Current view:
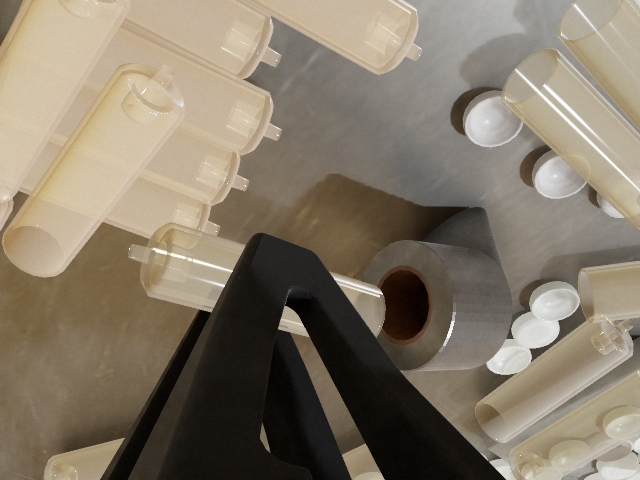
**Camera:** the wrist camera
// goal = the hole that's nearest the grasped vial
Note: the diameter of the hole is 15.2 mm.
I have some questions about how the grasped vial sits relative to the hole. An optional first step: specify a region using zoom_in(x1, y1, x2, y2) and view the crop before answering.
zoom_in(130, 100, 510, 480)
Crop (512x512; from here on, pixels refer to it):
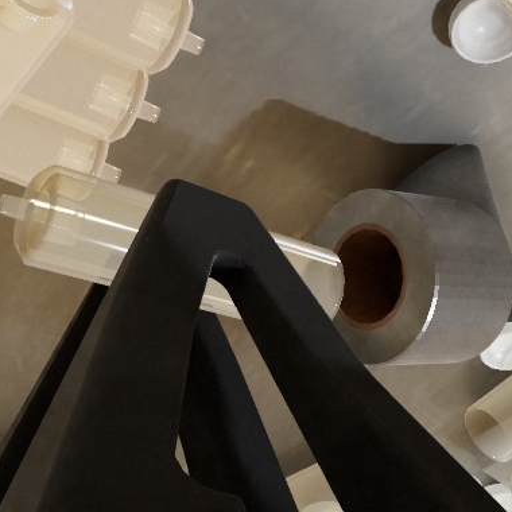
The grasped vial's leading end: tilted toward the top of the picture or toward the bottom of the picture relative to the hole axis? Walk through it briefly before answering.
Leading end at (318, 293)
50 mm back along its center line: (28, 211)
If it were straight, that would be at (43, 284)
The difference has a component of 73.9 px toward the top of the picture
At about 7.53 px/mm, that's 73.9 / 7.53 = 9.8 mm
Its rear end leans asin(9.8 / 50) = 11° that way, so its leading end points toward the bottom of the picture
=> down
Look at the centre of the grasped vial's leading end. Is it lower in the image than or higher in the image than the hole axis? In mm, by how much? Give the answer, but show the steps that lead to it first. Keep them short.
Leading end at (318, 293), hole at (366, 276)
Gap along the axis ≈ 3.3 mm
Pushed straight in, it lands at (332, 293)
Its miss has a component of 18.5 px toward the bottom of the picture
Scale that way ≈ 6.21 px/mm
Offset = 18.5 / 6.21 = 3.0 mm
=> lower, 3.0 mm
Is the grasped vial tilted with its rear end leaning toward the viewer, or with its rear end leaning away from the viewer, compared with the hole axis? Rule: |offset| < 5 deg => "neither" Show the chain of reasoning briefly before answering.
If it were straight, the grasped vial would be seen about 45° from end-on
It's seen about 55° from end-on
Its rear end leans 55 - 45 = 10° away from the viewer, so its leading end points toward the viewer
=> away
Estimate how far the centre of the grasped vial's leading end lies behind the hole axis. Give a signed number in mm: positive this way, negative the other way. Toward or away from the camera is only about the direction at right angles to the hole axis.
7.3
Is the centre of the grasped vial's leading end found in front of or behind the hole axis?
behind
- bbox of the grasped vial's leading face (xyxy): [292, 250, 346, 337]
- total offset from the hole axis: 7.9 mm
